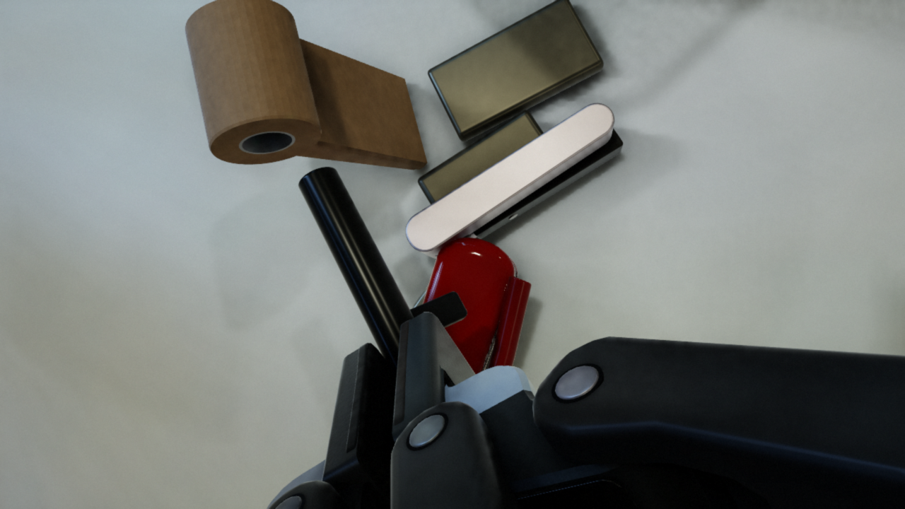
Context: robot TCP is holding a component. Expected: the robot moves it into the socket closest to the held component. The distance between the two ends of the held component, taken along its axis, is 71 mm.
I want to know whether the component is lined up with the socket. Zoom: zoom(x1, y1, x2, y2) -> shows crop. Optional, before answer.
zoom(170, 70, 450, 350)
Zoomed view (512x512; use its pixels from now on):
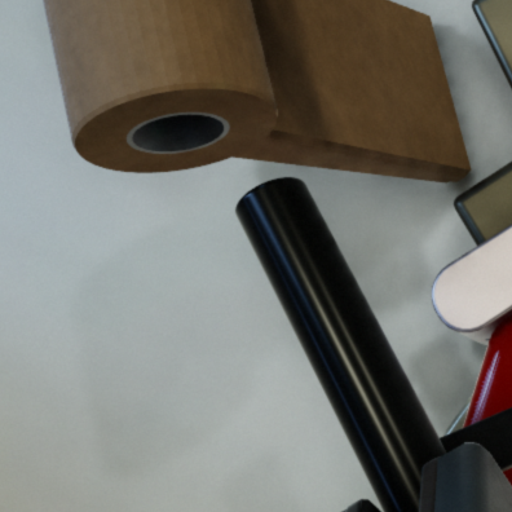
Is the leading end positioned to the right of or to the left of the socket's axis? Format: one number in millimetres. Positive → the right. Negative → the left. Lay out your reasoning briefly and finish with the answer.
Leading end at (269, 196), socket at (178, 133)
Gap along the axis ≈ 10.6 mm
Pushed straight in, it lands at (249, 113)
Its miss has a component of 73.9 px to the right
Scale that way ≈ 8.68 px/mm
Offset = 73.9 / 8.68 = 8.5 mm
Answer: 8.5
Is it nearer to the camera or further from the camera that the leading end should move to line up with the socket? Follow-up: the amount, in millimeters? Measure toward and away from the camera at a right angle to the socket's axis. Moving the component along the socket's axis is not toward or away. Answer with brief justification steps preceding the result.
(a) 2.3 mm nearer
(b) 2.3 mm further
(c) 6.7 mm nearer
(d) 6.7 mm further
Leading end at (269, 196), socket at (178, 133)
Gap along the axis ≈ 10.6 mm
Pushed straight in, it lands at (249, 113)
Its miss has a component of 8.0 px nearer to the camera
Scale that way ≈ 3.45 px/mm
Offset = 8.0 / 3.45 = 2.3 mm
Answer: b
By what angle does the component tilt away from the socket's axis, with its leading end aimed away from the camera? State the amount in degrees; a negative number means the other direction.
7
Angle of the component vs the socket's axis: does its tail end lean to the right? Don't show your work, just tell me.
Yes
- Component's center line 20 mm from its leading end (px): (344, 343)
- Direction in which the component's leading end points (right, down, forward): [-0.47, -0.86, 0.22]
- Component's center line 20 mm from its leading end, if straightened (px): (308, 360)
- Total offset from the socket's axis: 8.8 mm
